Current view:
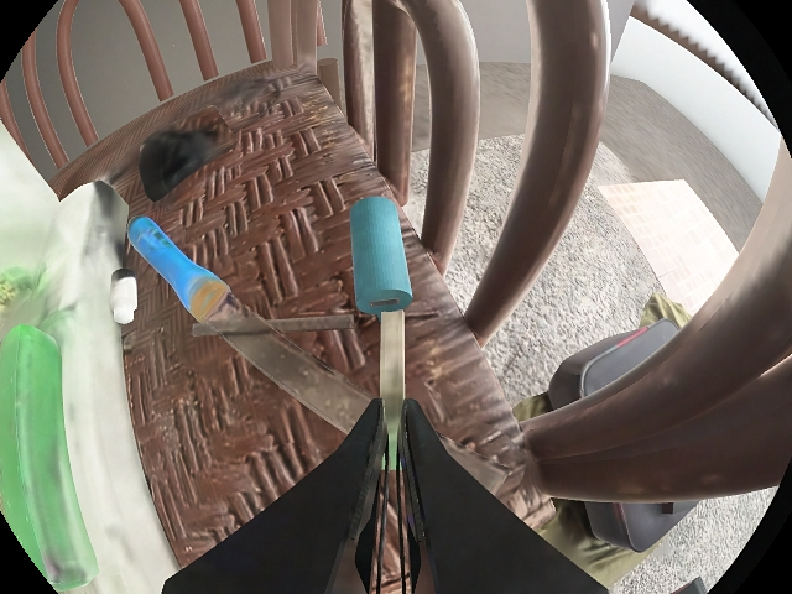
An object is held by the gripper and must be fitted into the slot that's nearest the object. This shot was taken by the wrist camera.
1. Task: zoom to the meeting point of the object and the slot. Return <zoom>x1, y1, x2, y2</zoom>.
<zoom>330, 280, 460, 410</zoom>
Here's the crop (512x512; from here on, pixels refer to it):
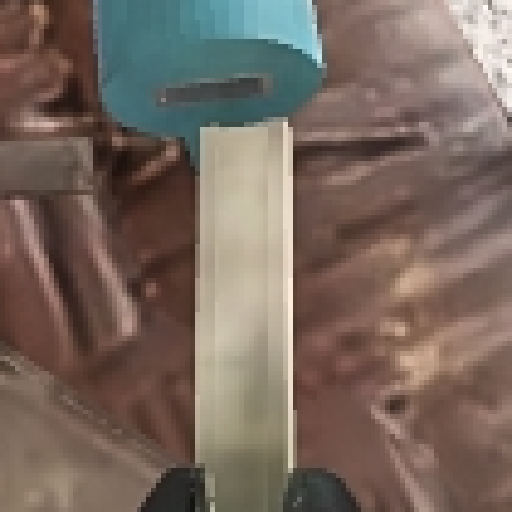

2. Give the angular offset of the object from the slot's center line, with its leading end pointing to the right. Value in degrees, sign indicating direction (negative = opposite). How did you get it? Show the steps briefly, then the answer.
Leading end at x=245, y=128
30 mm back along its center line: x=244, y=447
If it were straight, that would be at x=289, y=444
The difference has a component of 45.3 px to the left
At about 11.67 px/mm, that's 45.3 / 11.67 = 3.9 mm
Its rear end leans asin(3.9 / 30) = 7° that way, so its leading end points to the right
Answer: 7

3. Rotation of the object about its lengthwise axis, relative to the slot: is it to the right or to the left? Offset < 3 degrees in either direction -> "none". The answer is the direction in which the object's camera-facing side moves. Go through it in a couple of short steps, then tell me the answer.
Across its leading end, its midline runs from x=204, y=132 to x=286, y=124
Matched to the slot, that would run from x=202, y=128 to x=287, y=128
So it's rolled about 13° to the left
Answer: left

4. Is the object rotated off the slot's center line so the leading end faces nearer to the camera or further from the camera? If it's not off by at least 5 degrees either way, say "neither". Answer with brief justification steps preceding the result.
If it were straight, the object would be seen about 66° from end-on
It's seen about 66° from end-on
Its rear end leans 66 - 66 = 0°
Answer: neither

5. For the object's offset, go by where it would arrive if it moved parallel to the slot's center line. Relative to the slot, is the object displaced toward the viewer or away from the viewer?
Away from the viewer

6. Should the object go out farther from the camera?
No

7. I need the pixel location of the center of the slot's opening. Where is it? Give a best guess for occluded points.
x=213, y=91

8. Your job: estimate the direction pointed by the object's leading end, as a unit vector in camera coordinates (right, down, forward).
[0.00, -0.90, 0.45]

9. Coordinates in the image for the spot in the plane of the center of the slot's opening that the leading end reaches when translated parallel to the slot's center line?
x=241, y=98
